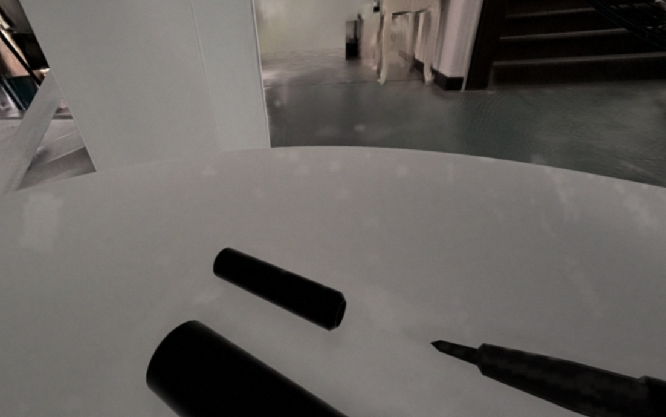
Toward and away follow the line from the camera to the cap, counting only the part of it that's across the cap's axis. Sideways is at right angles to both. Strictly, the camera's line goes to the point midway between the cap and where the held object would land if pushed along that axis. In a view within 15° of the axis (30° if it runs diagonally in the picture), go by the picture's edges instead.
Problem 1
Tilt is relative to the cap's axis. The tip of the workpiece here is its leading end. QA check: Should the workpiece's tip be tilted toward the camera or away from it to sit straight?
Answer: The tip should be tilted 12° toward the camera.
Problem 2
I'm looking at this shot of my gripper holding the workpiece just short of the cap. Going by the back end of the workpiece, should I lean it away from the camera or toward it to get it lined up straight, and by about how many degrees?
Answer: Away from the camera, 12°
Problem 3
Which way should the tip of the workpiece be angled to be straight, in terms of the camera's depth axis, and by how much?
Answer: Toward the camera, 12°
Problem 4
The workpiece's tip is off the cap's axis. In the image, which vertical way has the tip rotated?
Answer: Down
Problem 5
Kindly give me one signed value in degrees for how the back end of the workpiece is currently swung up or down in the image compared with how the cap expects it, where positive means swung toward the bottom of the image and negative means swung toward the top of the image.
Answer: -7°
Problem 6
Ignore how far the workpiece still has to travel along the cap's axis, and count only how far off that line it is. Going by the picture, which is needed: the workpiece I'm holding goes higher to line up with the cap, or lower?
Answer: lower
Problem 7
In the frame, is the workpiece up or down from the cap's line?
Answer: It's up from the line in the frame.
